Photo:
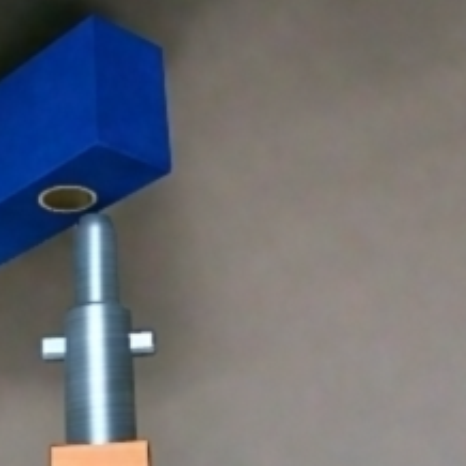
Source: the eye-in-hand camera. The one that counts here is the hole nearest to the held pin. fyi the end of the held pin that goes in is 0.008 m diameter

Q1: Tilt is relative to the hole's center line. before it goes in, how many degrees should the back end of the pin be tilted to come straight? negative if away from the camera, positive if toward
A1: +4°
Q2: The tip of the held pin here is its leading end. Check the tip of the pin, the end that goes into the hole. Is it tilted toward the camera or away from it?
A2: Toward the camera
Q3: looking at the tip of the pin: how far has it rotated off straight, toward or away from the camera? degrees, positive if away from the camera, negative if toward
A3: -4°
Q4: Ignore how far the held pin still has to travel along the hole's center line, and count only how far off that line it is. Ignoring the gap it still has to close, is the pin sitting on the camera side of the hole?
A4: No
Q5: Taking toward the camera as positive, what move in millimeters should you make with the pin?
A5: 1.8 mm
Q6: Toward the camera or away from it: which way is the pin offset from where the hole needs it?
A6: Away
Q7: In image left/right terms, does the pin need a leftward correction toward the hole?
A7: Yes
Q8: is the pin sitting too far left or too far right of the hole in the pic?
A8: too far right
